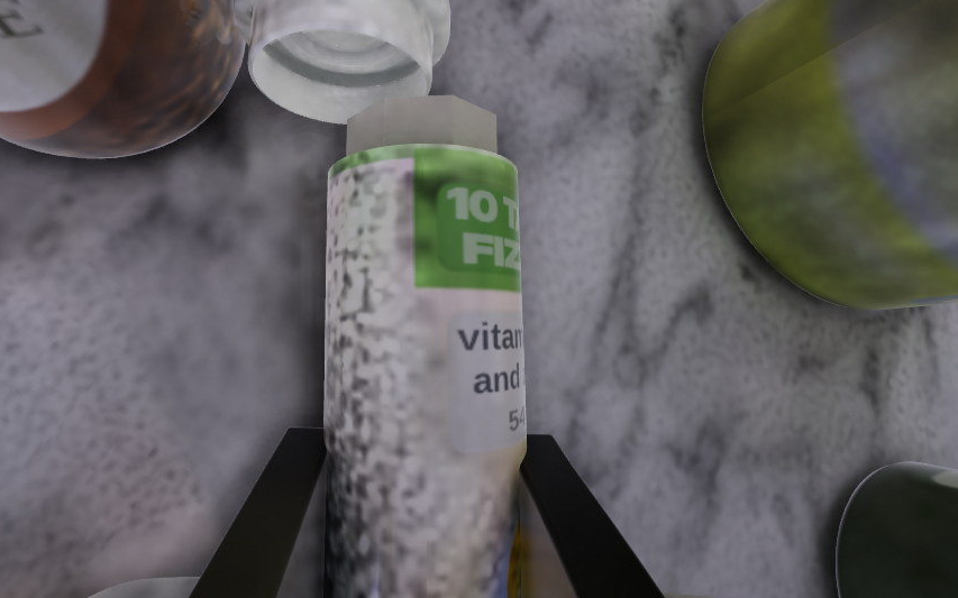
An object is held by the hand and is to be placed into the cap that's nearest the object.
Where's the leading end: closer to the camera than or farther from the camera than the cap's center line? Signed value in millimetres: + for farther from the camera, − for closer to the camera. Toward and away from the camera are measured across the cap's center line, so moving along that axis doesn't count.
0.3
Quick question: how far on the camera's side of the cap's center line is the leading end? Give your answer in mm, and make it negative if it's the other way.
-0.3
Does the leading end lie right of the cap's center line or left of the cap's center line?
right
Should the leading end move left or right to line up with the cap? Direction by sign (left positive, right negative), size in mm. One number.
12.9
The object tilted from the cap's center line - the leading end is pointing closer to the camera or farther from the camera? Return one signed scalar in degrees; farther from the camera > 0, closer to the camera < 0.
-1
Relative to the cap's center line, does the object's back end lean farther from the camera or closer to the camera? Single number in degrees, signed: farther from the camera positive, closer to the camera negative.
1
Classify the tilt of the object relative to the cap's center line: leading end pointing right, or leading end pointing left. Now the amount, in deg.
left, 1°
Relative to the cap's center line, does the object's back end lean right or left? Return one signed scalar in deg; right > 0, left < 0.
1
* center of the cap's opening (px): [342, 85]
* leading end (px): [421, 128]
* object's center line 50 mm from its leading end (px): [422, 459]
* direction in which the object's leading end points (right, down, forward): [0.01, -0.99, 0.13]
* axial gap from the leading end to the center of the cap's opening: 6.6 mm
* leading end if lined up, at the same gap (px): [340, 124]
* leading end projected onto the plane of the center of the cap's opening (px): [422, 90]
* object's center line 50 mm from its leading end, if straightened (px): [415, 460]
